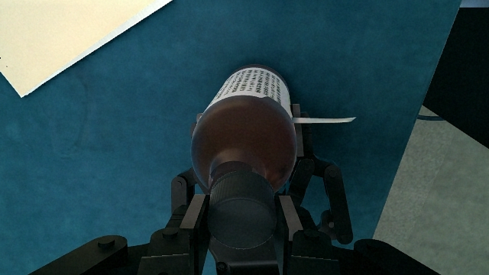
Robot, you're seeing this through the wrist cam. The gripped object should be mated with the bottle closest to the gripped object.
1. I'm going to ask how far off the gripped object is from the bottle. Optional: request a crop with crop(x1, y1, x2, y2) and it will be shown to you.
crop(180, 150, 300, 270)
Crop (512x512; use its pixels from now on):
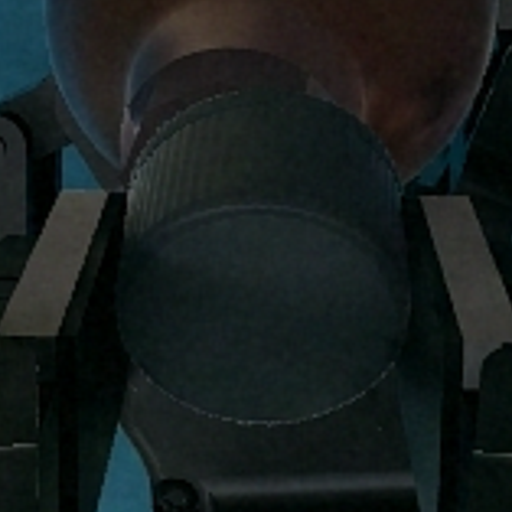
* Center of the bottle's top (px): (230, 180)
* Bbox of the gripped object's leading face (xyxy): [129, 86, 402, 307]
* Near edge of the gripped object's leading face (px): (290, 87)
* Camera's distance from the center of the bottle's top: 16.4 cm
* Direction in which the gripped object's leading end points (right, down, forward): [0.02, -0.46, 0.89]
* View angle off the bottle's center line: 30°
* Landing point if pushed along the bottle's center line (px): (268, 187)
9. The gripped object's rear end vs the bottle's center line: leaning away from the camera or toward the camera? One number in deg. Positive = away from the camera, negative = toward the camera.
6
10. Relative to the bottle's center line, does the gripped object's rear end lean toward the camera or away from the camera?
Away
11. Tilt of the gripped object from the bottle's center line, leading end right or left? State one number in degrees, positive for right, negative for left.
-5
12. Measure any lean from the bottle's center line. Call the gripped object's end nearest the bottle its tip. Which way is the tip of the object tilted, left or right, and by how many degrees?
Left, 5 degrees
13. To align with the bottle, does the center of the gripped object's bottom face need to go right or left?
Left
